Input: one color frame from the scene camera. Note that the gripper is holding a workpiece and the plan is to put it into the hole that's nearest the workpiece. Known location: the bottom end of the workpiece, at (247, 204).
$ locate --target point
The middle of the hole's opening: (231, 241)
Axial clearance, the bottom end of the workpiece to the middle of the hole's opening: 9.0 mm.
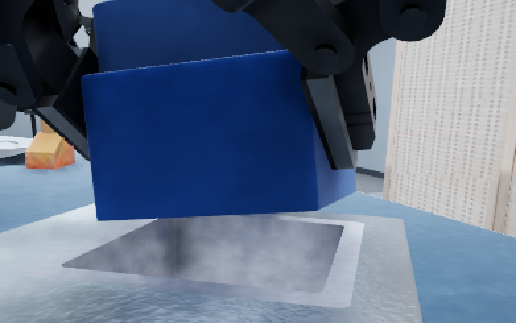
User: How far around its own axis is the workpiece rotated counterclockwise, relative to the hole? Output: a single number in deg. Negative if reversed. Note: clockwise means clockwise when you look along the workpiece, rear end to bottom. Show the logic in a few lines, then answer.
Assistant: Across its bottom, its midline runs from (160, 208) to (341, 199)
Matched to the hole, that would run from (155, 209) to (343, 198)
So it's rolled about 6° clockwise
Answer: -6
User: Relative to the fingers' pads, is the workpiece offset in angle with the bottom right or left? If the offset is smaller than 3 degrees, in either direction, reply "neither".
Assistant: neither
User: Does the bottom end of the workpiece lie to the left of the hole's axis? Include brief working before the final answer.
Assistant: Bottom at (247, 204), hole at (231, 241)
Gap along the axis ≈ 9.0 mm
Pushed straight in, it lands at (246, 230)
Its miss has a component of 15.1 px right
Scale that way ≈ 3.24 px/mm
Offset = 15.1 / 3.24 = 4.7 mm
Answer: No
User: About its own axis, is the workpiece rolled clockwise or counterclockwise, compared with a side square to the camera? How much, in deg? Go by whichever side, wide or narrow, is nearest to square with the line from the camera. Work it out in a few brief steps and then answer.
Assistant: Across its bottom, its midline runs from (160, 208) to (341, 199)
Square to the camera, that would run from (144, 212) to (341, 196)
So it's rolled about 23° clockwise
Answer: 23 degrees clockwise
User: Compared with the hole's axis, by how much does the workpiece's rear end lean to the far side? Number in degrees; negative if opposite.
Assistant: 8
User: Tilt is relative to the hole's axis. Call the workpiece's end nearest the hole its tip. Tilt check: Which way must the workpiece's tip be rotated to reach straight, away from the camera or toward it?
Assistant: The tip must be rotated 8° away from the camera.
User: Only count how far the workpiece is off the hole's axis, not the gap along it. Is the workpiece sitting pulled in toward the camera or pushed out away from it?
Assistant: Pushed out away from the camera, 12.5 mm.
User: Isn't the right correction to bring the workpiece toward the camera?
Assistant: Yes
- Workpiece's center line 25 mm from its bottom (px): (240, 126)
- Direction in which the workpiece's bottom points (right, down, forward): [0.07, 0.99, 0.09]
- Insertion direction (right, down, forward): [-0.07, 0.98, 0.20]
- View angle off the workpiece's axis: 86 degrees
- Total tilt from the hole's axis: 10 degrees
